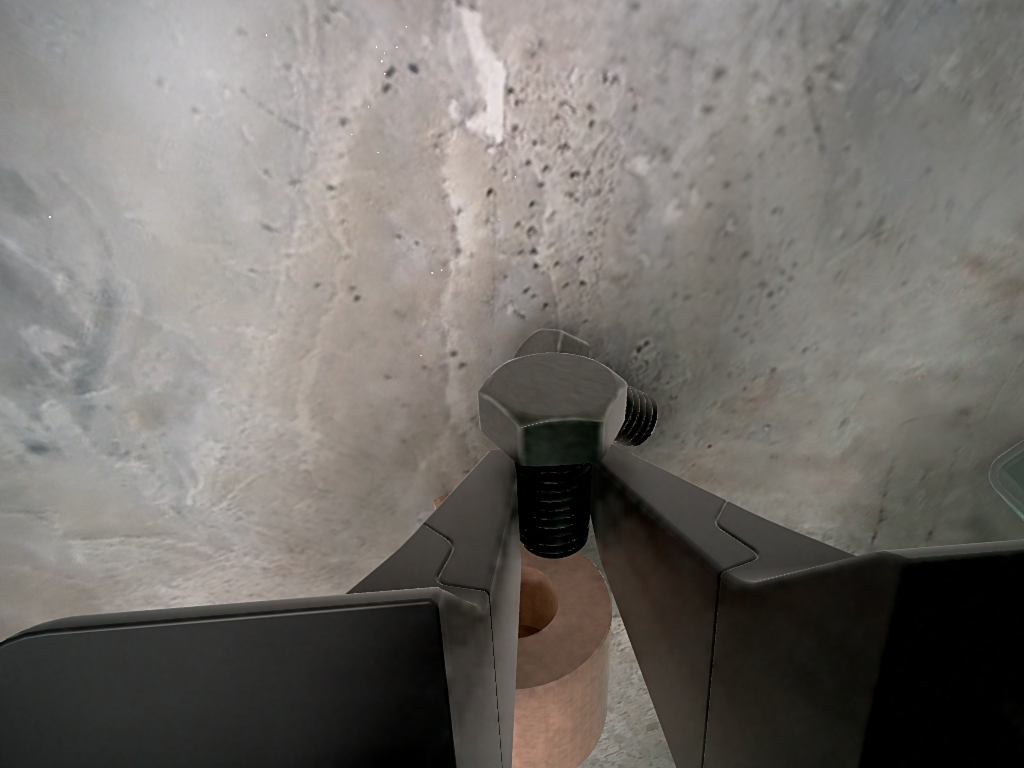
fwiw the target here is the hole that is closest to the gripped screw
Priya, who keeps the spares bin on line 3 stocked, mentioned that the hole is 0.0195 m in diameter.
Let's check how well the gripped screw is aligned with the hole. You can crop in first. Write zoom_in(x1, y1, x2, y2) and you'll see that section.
zoom_in(370, 278, 860, 768)
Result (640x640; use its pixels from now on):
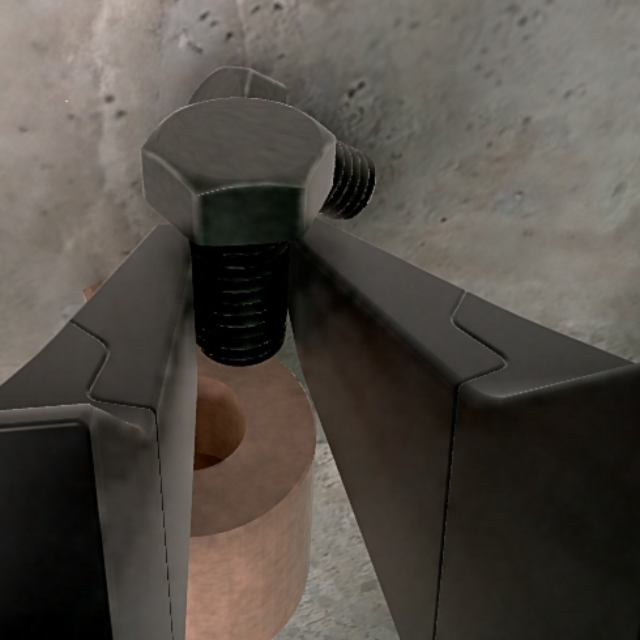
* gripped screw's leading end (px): [239, 336]
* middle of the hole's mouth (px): [187, 419]
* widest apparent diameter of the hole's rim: 119 px
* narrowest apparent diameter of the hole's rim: 96 px
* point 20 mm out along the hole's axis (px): [181, 328]
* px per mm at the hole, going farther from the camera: 4.9
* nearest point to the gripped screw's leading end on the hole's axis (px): [181, 318]
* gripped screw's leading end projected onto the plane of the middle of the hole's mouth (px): [241, 438]
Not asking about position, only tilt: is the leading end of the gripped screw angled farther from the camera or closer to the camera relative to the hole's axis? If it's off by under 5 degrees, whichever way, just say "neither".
neither
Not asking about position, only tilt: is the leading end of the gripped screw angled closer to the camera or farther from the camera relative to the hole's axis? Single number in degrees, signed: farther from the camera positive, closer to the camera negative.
+0.8
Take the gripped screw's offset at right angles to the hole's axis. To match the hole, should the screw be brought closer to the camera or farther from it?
Farther
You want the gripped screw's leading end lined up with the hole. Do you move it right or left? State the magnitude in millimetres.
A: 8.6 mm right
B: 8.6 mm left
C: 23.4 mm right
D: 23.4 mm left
B
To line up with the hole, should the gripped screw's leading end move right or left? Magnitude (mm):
left, 8.6 mm
